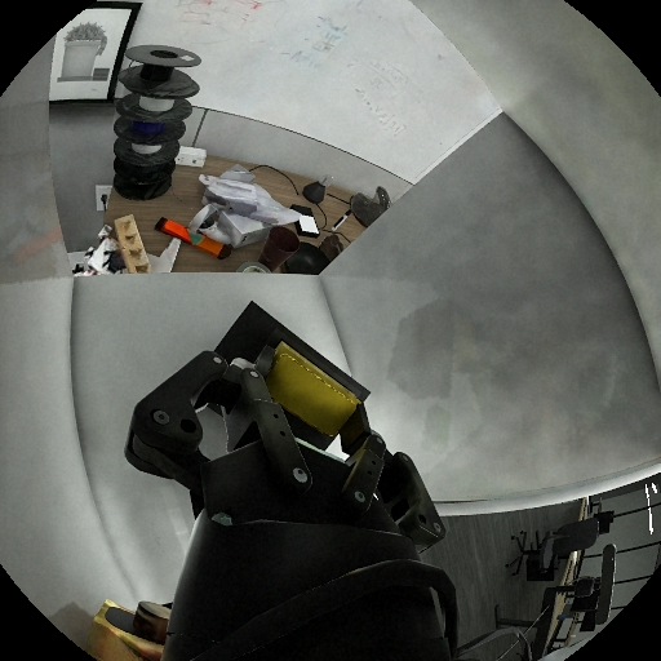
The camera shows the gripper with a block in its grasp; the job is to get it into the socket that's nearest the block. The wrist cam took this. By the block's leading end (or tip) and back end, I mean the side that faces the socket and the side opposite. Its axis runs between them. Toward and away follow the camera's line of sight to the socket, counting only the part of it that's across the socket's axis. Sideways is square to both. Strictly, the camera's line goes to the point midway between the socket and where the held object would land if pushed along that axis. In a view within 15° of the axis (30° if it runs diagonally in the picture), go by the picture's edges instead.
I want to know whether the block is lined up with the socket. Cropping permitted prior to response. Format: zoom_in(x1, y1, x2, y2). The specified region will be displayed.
zoom_in(170, 270, 380, 480)
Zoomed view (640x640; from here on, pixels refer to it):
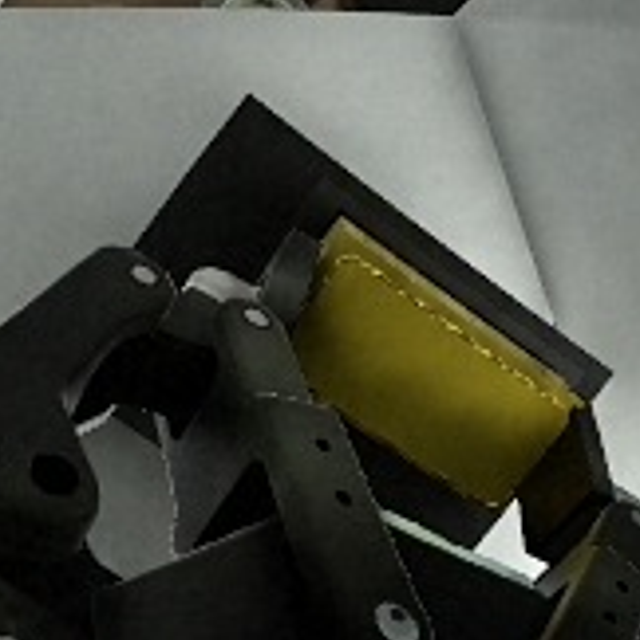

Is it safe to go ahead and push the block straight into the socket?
Not yet. Swing the block's back end 3° right, pivoting on its leading end. Then slide it straight in.

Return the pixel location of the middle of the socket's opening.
(408, 350)

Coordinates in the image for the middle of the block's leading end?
(411, 355)

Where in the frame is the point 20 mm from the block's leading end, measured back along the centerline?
(423, 384)

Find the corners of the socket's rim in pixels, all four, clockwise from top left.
(339, 208), (556, 369), (472, 475), (250, 325)

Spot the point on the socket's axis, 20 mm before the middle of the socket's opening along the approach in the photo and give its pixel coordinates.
(425, 376)

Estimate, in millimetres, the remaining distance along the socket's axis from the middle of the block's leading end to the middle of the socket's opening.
Hard to tell from this far: about 0 to 17 mm. A closer look would help.

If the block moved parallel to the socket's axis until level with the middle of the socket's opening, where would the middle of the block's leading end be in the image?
(408, 350)

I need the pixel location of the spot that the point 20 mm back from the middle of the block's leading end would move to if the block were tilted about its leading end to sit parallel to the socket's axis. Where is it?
(429, 382)

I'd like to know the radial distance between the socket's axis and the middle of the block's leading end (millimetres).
0.1 mm
